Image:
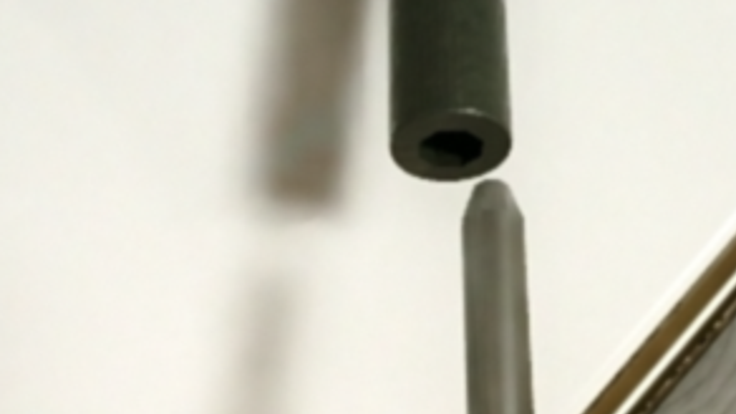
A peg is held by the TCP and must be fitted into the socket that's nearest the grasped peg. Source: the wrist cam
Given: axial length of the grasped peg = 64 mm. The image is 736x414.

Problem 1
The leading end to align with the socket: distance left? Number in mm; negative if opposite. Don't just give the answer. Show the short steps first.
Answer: Leading end at (490, 186), socket at (450, 149)
Gap along the axis ≈ 10.4 mm
Pushed straight in, it lands at (487, 109)
Its miss has a component of 37.9 px right
Scale that way ≈ 8.19 px/mm
Offset = 37.9 / 8.19 = 4.6 mm
=> 4.6

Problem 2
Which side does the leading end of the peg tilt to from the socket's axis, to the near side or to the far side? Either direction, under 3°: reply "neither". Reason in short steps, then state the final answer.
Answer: Leading end at (490, 186)
20 mm back along its center line: (496, 346)
If it were straight, that would be at (497, 347)
The difference has a component of 1.7 px to the near side
At about 3.44 px/mm, that's 1.7 / 3.44 = 0.5 mm
Its rear end leans asin(0.5 / 20) = 1° that way, so its leading end points to the far side
=> neither

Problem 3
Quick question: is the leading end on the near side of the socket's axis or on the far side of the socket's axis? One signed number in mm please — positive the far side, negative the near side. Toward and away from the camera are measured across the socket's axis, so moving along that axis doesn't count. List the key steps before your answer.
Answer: Leading end at (490, 186), socket at (450, 149)
Gap along the axis ≈ 10.4 mm
Pushed straight in, it lands at (487, 109)
Its miss has a component of 37.8 px to the near side
Scale that way ≈ 4.77 px/mm
Offset = 37.8 / 4.77 = 7.9 mm
=> -7.9

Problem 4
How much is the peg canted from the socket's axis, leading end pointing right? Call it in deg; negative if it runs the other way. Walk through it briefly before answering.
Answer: Leading end at (490, 186)
20 mm back along its center line: (496, 346)
If it were straight, that would be at (497, 347)
The difference has a component of 0.4 px left
At about 9.13 px/mm, that's 0.4 / 9.13 = 0.0 mm
Its rear end leans asin(0.0 / 20) = 0° that way
=> 0
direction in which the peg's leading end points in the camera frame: [-0.01, -0.95, 0.30]
